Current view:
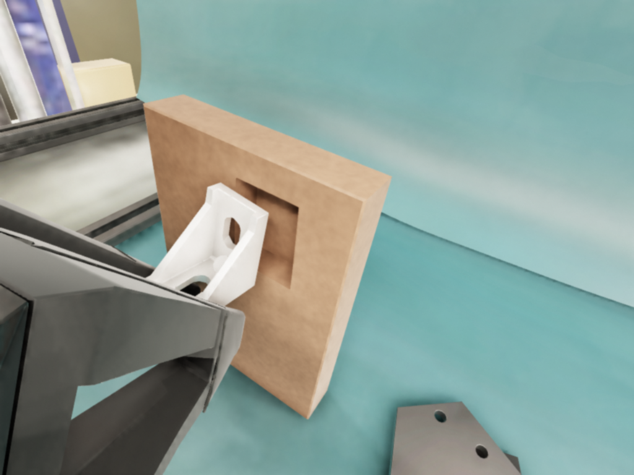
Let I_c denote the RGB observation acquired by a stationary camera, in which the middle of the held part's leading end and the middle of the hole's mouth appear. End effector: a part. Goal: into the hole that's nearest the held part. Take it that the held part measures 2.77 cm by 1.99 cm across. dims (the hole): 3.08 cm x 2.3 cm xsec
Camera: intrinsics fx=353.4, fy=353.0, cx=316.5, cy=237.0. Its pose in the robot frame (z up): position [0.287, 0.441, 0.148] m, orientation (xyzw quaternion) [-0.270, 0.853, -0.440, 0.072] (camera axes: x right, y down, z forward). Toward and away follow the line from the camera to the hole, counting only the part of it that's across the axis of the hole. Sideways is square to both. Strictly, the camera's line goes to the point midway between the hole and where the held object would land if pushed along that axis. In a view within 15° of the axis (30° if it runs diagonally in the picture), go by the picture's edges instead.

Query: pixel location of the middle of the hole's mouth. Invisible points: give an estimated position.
x=263, y=235
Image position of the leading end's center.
x=237, y=235
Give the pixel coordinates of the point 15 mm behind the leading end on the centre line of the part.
x=198, y=256
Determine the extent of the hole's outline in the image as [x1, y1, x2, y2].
[234, 176, 300, 289]
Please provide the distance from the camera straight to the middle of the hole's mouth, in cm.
10.6 cm
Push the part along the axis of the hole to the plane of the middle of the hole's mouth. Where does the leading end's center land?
x=244, y=231
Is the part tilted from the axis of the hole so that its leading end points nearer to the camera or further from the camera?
Further
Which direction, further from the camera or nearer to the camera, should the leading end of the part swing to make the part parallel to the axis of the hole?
Nearer
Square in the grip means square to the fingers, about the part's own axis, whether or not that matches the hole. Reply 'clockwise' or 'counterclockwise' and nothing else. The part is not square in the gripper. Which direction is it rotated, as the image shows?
clockwise
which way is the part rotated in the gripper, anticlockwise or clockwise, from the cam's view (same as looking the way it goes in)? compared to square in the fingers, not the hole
clockwise
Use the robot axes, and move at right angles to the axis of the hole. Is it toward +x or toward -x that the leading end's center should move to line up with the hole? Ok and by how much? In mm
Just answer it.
8 mm -x
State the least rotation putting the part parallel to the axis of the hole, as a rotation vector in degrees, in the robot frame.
[-6, 0, 1]
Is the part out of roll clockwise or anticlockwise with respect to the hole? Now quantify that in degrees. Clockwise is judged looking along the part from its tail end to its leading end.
4.6 deg clockwise
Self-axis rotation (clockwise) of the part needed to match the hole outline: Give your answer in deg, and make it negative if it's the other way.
-4.6
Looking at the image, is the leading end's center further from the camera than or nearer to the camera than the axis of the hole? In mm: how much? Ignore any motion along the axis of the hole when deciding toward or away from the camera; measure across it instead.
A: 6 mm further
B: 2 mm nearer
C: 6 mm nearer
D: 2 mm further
A
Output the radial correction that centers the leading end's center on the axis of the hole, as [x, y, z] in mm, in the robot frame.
[-7.5, 0.0, 1.8]
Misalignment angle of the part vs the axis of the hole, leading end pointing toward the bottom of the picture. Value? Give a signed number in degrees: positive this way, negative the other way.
4.7
